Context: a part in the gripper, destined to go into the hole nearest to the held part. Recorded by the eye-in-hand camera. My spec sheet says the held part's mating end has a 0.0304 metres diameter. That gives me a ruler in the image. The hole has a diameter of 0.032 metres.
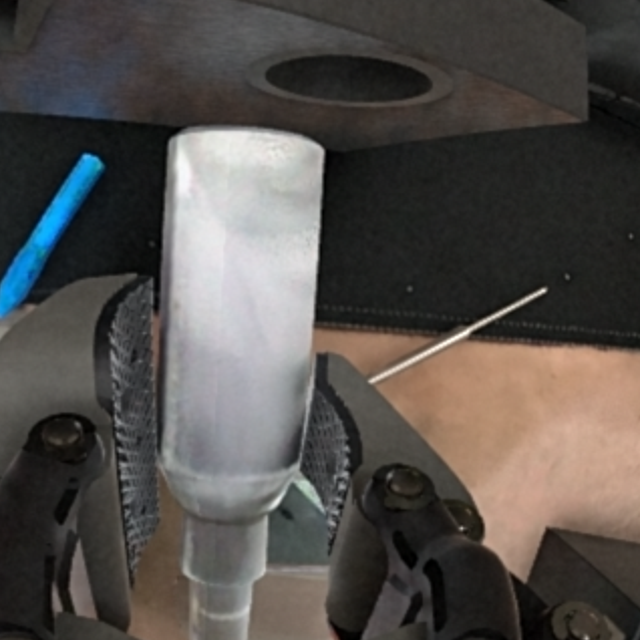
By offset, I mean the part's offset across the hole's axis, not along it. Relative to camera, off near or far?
Far
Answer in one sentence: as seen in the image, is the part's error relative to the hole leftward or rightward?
Its error is leftward.
